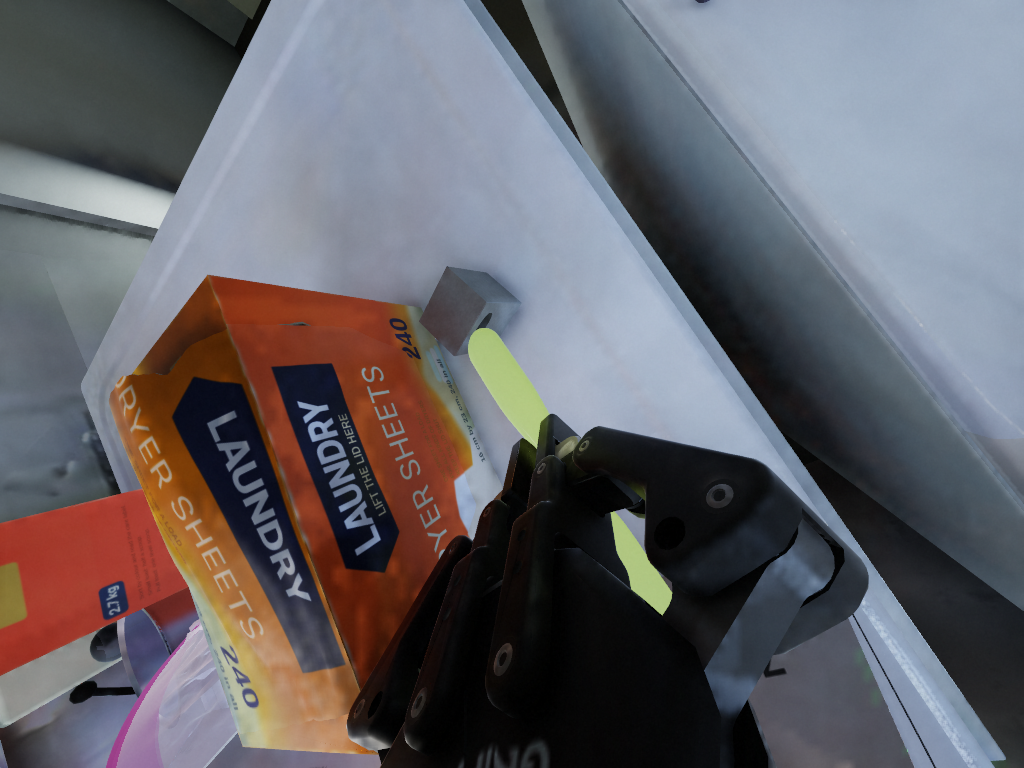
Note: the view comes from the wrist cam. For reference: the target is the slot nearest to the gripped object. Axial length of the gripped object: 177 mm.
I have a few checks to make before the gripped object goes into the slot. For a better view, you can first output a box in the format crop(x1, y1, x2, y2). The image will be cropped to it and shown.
crop(430, 280, 630, 480)
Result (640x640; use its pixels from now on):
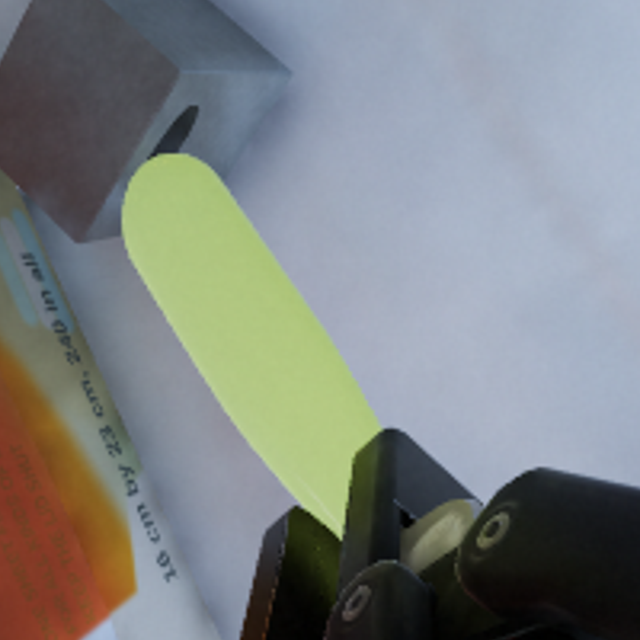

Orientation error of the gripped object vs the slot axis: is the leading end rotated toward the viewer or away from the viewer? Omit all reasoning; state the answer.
Away

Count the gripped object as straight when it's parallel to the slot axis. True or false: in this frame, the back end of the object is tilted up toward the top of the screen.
False

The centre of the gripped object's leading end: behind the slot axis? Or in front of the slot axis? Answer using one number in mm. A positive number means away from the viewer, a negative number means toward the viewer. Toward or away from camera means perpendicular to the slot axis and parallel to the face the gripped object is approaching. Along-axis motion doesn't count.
-7

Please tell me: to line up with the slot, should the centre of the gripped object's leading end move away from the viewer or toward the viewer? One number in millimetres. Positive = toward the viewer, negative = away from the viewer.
-7

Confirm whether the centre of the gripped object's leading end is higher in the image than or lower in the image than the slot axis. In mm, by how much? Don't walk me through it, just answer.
Lower, 3 mm

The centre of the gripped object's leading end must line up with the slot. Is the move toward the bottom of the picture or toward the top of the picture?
Up

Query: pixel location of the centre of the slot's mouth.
x=160, y=159

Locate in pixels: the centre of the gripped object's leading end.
x=141, y=169

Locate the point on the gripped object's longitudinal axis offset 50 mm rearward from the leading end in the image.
x=301, y=414

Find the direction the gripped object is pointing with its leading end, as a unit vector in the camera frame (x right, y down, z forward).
[-0.52, -0.80, 0.31]

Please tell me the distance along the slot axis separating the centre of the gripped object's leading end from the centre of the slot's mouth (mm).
2 mm

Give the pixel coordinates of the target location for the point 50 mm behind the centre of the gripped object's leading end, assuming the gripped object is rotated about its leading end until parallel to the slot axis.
x=358, y=372

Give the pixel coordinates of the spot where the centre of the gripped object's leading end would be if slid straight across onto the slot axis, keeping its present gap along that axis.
x=167, y=165

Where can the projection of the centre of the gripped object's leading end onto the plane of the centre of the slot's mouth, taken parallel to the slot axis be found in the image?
x=134, y=162
